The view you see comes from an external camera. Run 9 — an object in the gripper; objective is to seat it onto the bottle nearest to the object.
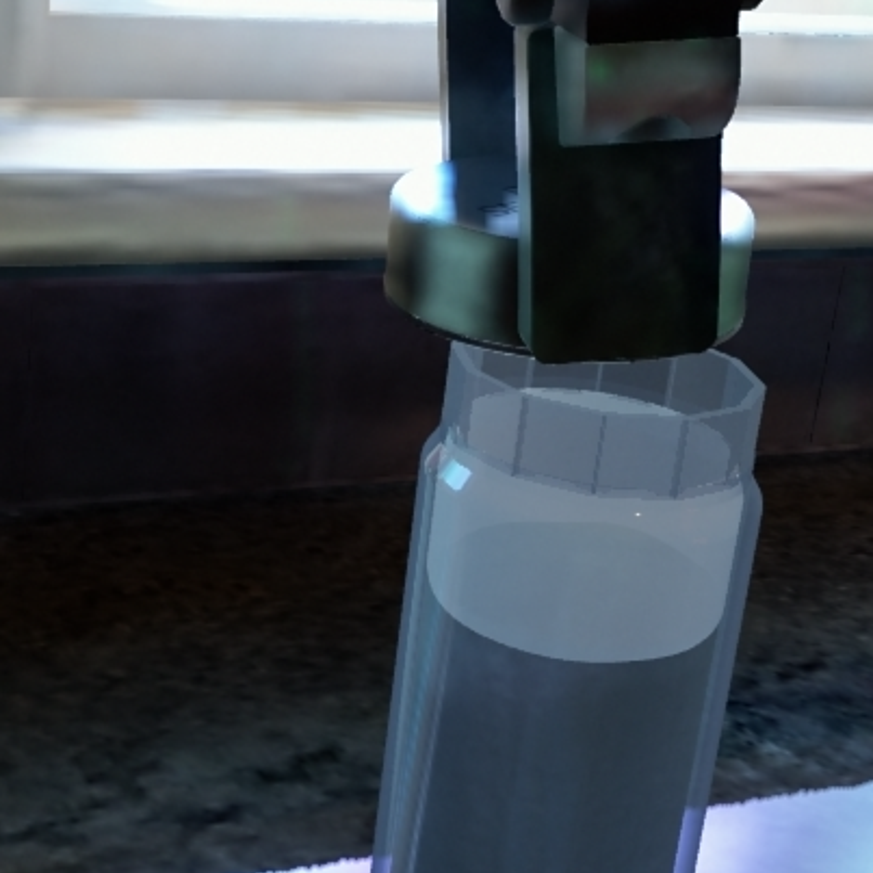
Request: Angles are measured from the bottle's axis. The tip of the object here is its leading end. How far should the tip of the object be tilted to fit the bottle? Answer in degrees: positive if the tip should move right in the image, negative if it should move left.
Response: -3°
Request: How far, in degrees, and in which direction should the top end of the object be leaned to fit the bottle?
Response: 3° to the right
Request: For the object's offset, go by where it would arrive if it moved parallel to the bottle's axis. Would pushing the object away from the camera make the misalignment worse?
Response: Yes
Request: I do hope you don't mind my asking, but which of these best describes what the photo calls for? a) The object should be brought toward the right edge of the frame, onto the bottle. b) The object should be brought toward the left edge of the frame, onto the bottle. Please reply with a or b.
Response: a
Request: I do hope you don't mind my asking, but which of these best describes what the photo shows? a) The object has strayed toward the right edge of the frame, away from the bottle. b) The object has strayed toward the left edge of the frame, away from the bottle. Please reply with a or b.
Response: b
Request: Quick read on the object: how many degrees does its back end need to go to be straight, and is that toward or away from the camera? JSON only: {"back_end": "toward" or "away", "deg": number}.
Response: {"back_end": "away", "deg": 2}
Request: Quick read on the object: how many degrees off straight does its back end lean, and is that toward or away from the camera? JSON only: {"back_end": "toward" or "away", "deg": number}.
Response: {"back_end": "toward", "deg": 2}
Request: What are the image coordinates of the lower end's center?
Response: (561, 302)
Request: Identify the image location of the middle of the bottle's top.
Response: (606, 365)
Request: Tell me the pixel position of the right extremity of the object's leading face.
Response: (742, 319)
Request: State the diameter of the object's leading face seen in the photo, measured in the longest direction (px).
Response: 360 px
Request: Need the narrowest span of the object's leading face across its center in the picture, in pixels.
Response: 110 px
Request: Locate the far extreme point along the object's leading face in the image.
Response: (570, 252)
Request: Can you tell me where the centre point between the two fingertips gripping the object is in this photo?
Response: (562, 303)
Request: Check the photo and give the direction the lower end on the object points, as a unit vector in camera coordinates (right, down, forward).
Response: [-0.03, 0.94, 0.35]
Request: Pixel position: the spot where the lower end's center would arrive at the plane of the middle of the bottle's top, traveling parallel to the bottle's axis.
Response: (554, 347)
